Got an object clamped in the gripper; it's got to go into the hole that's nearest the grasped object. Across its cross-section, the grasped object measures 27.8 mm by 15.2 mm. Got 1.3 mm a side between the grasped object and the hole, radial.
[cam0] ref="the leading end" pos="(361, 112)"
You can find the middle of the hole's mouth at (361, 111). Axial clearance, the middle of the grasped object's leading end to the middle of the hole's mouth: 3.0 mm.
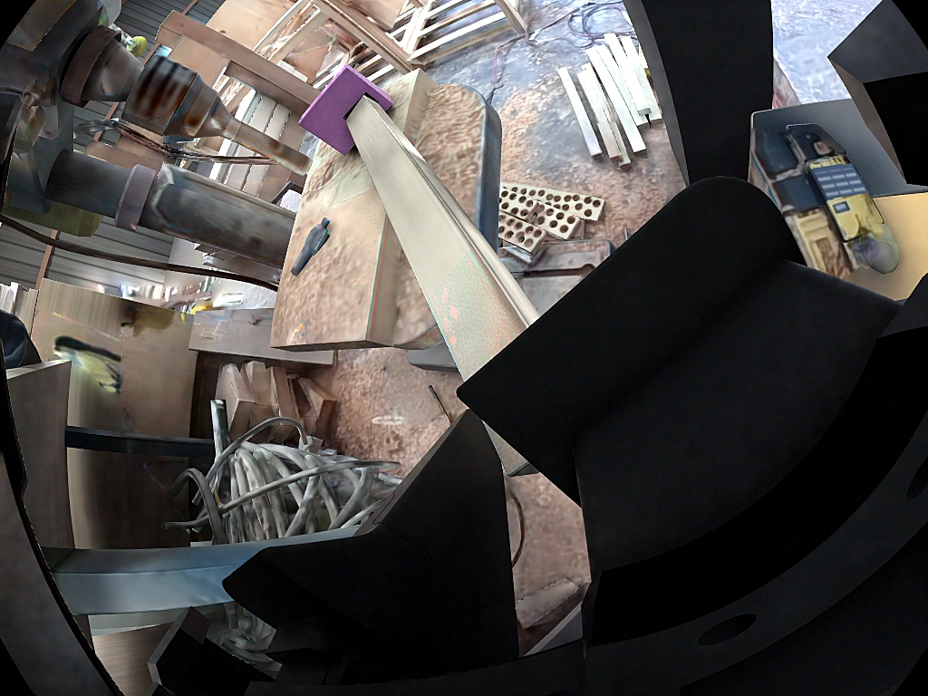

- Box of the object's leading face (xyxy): [345, 94, 378, 129]
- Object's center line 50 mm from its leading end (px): (371, 128)
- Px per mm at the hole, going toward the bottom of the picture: 1.1
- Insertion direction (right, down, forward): [-0.25, -0.76, 0.60]
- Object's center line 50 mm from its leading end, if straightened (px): (363, 128)
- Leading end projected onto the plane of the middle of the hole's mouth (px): (361, 111)
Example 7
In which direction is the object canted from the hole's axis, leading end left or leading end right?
Left
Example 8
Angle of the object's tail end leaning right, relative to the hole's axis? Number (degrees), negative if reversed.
7
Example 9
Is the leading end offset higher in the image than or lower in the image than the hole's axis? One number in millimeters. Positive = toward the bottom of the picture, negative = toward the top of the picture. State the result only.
0
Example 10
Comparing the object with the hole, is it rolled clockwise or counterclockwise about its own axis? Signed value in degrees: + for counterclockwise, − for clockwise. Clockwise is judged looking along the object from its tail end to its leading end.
7
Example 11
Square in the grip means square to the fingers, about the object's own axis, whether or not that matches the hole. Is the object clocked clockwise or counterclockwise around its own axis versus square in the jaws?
Counterclockwise
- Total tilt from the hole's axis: 7°
